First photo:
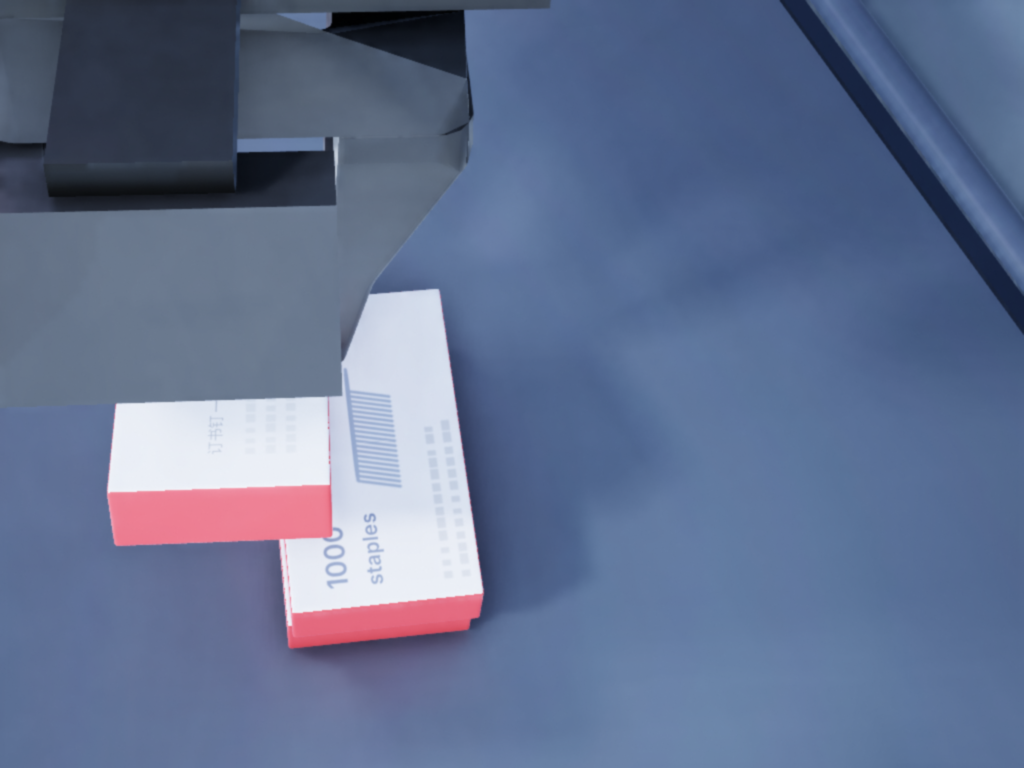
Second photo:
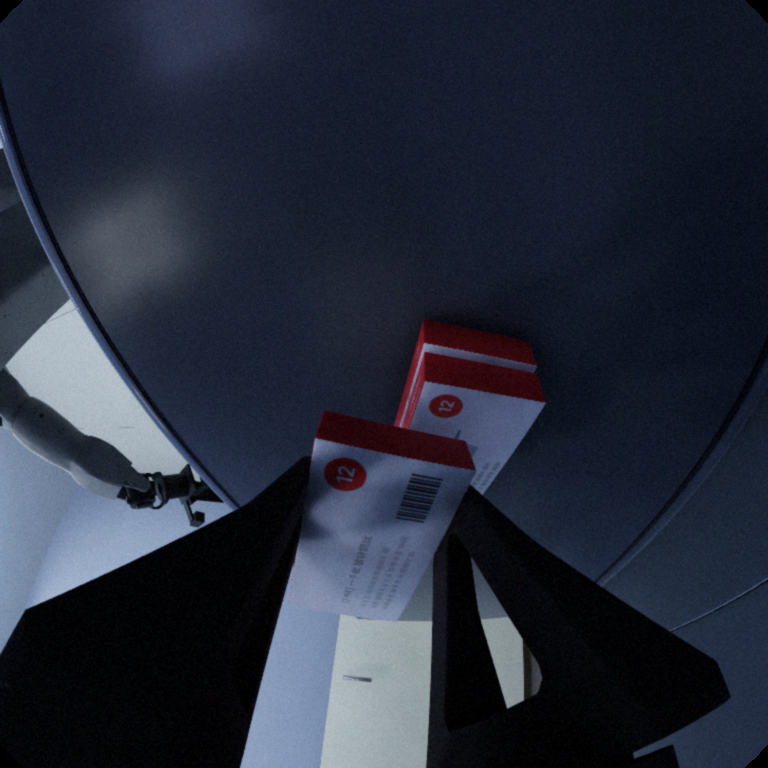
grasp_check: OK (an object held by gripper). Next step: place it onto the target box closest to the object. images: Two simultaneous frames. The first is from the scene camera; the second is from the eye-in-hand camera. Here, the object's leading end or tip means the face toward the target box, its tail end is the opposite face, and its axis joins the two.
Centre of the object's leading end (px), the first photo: (228, 407)
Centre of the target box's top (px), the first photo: (369, 442)
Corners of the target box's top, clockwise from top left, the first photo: (260, 299), (441, 285), (486, 595), (290, 616)
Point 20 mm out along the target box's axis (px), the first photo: (370, 395)
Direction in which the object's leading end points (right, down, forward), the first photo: [-0.04, 0.75, 0.66]
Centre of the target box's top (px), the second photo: (452, 463)
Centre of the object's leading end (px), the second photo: (366, 522)
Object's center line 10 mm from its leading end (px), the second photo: (365, 547)
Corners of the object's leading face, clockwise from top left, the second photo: (323, 409), (466, 440), (396, 592), (295, 575)
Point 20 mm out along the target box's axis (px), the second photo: (455, 517)
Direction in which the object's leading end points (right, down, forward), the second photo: [0.00, -0.39, 0.92]
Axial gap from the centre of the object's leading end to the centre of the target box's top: 24 mm
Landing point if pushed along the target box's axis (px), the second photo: (374, 455)
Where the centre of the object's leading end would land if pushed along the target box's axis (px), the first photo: (235, 464)

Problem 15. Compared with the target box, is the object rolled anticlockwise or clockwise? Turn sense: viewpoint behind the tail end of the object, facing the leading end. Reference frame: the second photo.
Clockwise

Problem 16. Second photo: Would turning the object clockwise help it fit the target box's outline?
No.

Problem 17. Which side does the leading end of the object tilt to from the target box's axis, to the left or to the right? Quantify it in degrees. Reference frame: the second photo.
Left, 4.9°

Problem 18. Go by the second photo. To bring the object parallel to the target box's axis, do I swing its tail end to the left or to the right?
Left

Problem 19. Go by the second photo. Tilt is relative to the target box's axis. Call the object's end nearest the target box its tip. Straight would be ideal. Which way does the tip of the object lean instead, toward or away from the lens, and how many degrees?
Away from the lens, 20.2°

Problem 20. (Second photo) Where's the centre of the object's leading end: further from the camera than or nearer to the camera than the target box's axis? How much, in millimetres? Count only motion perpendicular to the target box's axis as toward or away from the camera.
Nearer, 3 mm

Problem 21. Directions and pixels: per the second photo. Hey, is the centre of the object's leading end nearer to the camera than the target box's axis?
Yes

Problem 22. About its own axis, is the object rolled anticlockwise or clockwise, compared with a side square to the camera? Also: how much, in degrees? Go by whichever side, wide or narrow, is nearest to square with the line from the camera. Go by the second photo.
Clockwise, 10.1°

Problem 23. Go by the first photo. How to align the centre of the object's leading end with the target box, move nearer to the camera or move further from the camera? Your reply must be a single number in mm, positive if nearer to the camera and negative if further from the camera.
-4

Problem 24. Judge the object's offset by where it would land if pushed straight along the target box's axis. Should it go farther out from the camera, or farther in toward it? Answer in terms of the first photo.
Farther out from the camera, 4 mm.
